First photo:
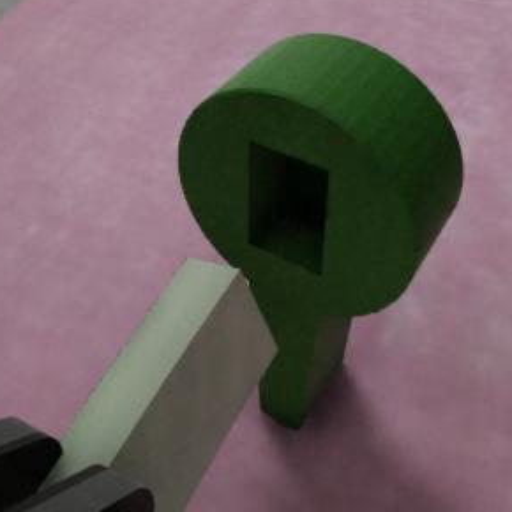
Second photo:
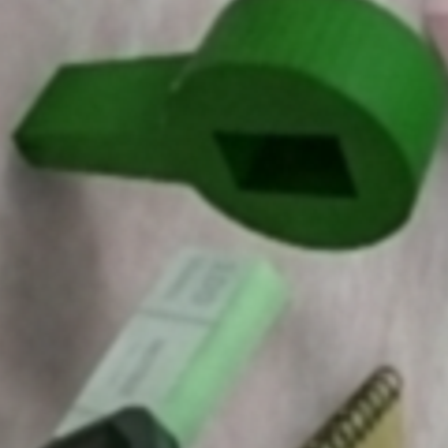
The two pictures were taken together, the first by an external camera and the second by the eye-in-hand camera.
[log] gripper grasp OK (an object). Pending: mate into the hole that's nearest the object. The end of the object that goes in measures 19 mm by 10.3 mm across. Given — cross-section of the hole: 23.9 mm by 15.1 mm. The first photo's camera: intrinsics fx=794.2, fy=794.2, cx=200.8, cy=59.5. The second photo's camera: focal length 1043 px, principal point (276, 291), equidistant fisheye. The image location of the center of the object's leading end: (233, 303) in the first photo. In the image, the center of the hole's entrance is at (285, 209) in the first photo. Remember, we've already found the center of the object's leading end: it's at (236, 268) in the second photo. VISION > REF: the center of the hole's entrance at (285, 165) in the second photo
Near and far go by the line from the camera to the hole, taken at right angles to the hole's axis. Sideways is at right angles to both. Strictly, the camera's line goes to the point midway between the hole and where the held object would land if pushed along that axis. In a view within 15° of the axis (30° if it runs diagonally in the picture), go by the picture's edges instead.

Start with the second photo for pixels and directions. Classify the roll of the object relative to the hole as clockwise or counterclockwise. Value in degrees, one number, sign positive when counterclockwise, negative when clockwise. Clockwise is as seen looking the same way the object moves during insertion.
+15
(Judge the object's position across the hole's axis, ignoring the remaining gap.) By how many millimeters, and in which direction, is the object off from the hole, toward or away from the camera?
3.3 mm away from the camera
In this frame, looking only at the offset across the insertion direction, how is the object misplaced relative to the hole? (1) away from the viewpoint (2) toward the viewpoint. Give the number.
1
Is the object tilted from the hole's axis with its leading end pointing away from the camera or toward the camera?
toward
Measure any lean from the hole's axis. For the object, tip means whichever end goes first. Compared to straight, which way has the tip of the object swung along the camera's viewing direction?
Toward the camera
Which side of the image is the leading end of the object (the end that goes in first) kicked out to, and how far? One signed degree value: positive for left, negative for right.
-7°
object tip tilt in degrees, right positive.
7
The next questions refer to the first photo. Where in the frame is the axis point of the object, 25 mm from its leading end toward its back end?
(146, 452)
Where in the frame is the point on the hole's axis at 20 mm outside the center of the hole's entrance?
(222, 283)
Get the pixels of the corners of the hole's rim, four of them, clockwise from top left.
(248, 140), (329, 170), (321, 276), (248, 243)
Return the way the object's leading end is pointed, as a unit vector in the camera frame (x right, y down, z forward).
[0.50, -0.61, 0.62]
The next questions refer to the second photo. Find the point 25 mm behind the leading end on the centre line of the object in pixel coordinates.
(157, 393)
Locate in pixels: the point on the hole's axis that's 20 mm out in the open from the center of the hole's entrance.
(243, 252)
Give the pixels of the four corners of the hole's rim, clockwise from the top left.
(211, 131), (337, 136), (359, 199), (238, 191)
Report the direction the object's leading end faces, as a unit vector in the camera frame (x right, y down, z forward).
[0.48, -0.79, 0.38]
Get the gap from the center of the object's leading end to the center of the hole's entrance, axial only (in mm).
21.3 mm
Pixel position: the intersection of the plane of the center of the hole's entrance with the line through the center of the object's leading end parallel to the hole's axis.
(280, 175)
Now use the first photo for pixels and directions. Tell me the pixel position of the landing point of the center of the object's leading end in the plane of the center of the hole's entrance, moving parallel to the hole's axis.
(299, 223)
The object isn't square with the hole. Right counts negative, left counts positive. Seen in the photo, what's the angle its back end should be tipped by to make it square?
8°
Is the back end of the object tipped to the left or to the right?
right
